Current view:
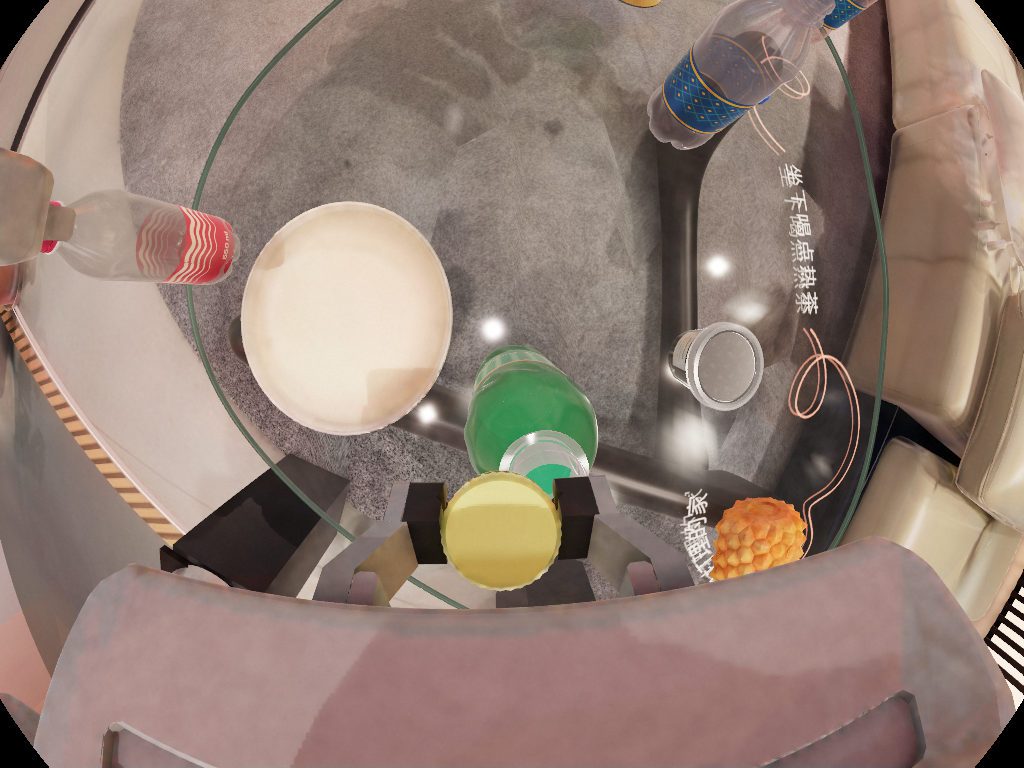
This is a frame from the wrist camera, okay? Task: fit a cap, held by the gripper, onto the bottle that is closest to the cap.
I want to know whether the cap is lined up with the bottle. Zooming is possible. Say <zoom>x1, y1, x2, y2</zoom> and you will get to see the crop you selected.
<zoom>390, 320, 720, 650</zoom>
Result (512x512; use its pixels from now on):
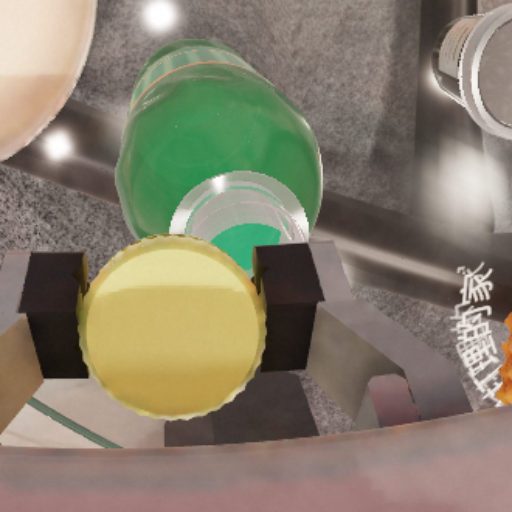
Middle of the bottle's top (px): (249, 271)
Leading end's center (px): (172, 315)
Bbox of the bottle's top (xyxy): [188, 213, 309, 324]
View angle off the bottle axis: 26°
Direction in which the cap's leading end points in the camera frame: [-0.03, 0.18, 0.98]
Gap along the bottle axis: 14.5 mm
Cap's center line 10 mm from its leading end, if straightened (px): (173, 343)
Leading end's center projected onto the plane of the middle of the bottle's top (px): (170, 281)

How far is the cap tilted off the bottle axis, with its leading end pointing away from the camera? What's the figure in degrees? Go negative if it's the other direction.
20

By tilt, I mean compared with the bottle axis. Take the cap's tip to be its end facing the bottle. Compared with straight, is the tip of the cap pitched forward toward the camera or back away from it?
The tip is pitched back away from the camera.
